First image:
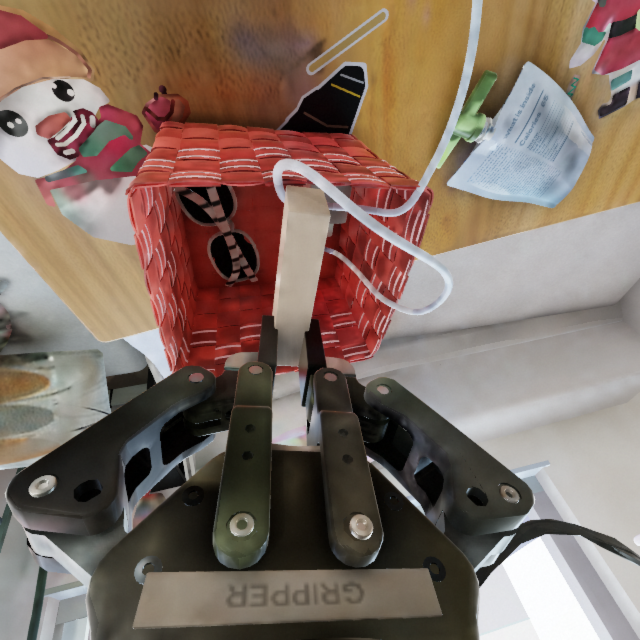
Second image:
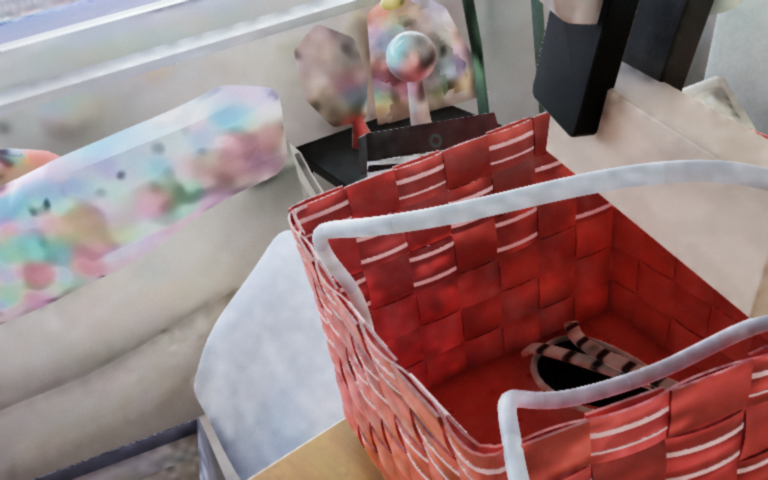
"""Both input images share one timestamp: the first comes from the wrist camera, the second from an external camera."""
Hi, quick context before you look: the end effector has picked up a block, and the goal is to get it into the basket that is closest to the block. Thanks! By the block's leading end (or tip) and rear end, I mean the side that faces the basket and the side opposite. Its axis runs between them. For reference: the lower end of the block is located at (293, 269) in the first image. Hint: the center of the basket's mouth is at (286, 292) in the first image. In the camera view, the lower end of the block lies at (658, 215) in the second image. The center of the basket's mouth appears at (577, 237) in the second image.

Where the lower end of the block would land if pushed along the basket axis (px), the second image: (658, 286)
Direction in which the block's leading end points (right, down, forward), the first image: [-0.10, -0.63, 0.77]
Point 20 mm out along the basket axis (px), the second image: (573, 168)
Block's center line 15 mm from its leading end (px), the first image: (295, 287)

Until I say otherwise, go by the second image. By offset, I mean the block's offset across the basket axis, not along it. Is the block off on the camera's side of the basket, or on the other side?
the camera's side

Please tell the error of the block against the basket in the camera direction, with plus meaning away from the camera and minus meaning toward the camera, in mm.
-23 mm
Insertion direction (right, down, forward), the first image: [-0.24, -0.70, 0.68]

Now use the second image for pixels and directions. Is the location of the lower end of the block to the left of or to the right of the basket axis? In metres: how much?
0.019 m right

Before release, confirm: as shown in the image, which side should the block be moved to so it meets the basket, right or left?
Left
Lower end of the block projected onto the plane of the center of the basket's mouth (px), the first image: (286, 245)

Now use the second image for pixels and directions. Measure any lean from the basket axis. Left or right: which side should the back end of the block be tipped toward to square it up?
Left

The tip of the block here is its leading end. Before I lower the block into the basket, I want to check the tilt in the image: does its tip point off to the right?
No
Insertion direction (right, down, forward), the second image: [0.17, 0.86, 0.49]
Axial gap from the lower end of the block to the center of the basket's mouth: 0.019 m
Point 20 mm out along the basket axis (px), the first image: (293, 317)
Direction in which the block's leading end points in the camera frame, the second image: [-0.01, 0.85, 0.52]

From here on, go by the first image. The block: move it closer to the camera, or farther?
Farther

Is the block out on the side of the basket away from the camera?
No

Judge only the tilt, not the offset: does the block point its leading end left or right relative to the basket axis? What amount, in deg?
7° right

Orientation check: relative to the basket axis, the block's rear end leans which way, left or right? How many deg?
7° left
